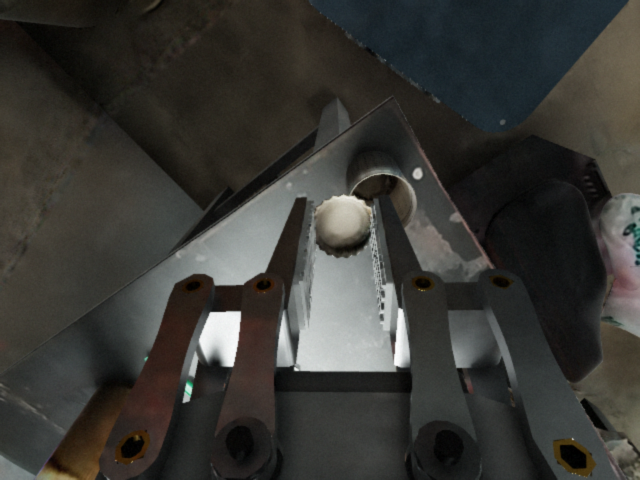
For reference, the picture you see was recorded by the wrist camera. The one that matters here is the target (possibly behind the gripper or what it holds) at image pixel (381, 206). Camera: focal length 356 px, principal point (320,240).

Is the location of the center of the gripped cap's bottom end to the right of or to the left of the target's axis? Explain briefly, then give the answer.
Leading end at (343,222), target at (381,206)
Gap along the axis ≈ 35.9 mm
Pushed straight in, it lands at (341,194)
Its miss has a component of 36.8 px to the left
Scale that way ≈ 1.89 px/mm
Offset = 36.8 / 1.89 = 19.5 mm
So: left
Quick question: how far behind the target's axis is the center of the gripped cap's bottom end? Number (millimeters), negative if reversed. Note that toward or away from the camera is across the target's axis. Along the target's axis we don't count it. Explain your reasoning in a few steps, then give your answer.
Leading end at (343,222), target at (381,206)
Gap along the axis ≈ 35.9 mm
Pushed straight in, it lands at (341,194)
Its miss has a component of 19.5 px toward the viewer
Scale that way ≈ 1.75 px/mm
Offset = 19.5 / 1.75 = 11.1 mm
So: -11.1
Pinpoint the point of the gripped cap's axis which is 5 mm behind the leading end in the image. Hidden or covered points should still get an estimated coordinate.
(343,226)
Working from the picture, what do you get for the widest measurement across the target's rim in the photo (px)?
69 px
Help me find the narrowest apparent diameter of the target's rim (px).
63 px
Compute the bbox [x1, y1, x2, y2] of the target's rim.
[347, 173, 416, 236]
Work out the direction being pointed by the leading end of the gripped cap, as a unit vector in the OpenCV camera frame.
[0.06, -0.40, 0.92]
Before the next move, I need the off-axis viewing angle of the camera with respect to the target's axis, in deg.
23 degrees
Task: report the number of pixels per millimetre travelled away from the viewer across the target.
1.7
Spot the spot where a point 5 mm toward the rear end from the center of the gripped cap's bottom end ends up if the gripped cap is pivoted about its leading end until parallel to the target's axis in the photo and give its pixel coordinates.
(343,227)
